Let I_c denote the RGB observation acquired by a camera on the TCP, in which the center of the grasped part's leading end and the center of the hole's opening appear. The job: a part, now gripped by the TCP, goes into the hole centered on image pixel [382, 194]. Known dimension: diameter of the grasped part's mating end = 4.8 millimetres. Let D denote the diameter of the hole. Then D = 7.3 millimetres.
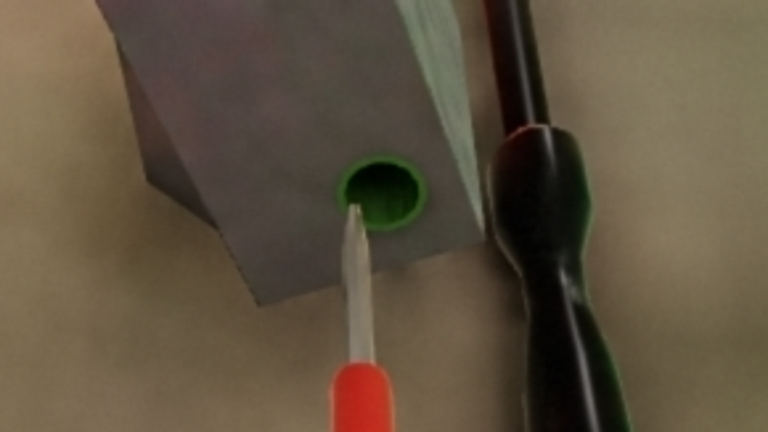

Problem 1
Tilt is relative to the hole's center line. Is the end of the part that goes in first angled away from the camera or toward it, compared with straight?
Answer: away
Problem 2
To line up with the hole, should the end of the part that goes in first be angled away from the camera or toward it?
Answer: toward
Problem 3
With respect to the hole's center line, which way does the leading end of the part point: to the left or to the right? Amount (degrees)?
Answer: 1 degree right
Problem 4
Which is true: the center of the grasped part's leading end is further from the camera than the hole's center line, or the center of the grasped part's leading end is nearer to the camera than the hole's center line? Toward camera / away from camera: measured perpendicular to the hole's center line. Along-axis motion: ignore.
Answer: Nearer
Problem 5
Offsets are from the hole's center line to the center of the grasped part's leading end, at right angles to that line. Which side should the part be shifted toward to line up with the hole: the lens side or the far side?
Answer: the far side
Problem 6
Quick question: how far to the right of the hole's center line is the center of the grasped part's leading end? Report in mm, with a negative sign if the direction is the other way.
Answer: -3
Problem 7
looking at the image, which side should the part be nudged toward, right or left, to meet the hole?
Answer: right
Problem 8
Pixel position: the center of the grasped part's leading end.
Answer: [353, 208]
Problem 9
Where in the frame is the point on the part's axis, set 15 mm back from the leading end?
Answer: [358, 324]
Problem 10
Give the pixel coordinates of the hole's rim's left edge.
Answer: [344, 196]
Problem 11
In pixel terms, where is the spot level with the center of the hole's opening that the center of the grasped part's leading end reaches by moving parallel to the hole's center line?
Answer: [346, 87]
